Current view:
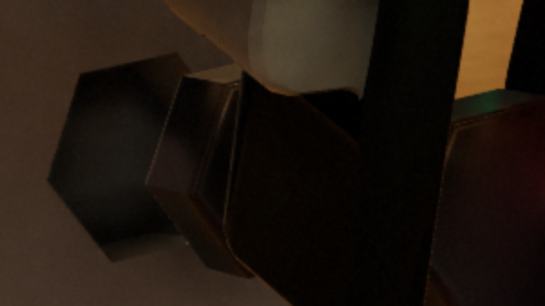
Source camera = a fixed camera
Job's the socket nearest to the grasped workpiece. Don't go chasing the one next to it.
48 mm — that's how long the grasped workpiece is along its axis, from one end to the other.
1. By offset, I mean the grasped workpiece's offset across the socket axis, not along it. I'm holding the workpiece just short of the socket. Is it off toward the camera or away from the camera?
It's off away from the camera.

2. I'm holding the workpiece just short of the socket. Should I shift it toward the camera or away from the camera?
I should shift it toward the camera.

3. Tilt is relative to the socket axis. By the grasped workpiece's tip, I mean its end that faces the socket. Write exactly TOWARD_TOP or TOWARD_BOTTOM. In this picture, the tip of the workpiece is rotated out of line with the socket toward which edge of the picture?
TOWARD_TOP

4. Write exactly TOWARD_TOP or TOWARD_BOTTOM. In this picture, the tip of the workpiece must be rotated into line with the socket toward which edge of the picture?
TOWARD_BOTTOM

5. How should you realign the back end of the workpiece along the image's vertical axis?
Tilt it up

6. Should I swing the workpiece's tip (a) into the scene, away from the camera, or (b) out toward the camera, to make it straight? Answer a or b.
a

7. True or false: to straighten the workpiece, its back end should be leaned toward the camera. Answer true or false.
true
